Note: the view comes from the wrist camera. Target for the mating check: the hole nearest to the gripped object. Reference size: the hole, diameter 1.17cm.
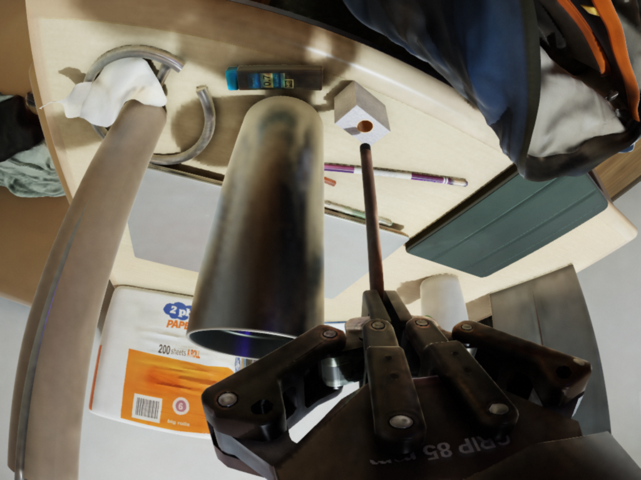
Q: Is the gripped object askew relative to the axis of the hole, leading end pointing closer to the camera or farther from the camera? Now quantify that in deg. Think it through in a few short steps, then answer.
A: Leading end at (364, 146)
50 mm back along its center line: (370, 203)
If it were straight, that would be at (369, 200)
The difference has a component of 2.8 px farther from the camera
At about 0.99 px/mm, that's 2.8 / 0.99 = 2.8 mm
Its rear end leans asin(2.8 / 50) = 3° that way, so its leading end points closer to the camera
=> 3 degrees closer
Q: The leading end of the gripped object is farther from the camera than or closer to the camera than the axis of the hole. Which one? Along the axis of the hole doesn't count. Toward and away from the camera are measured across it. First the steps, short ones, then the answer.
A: Leading end at (364, 146), hole at (365, 126)
Gap along the axis ≈ 18.1 mm
Pushed straight in, it lands at (363, 130)
Its miss has a component of 3.8 px farther from the camera
Scale that way ≈ 1.02 px/mm
Offset = 3.8 / 1.02 = 3.7 mm
=> farther
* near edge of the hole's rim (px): (364, 120)
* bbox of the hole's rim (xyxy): [357, 120, 372, 132]
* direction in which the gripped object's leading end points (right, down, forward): [0.01, -0.88, 0.47]
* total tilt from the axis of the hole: 3 degrees
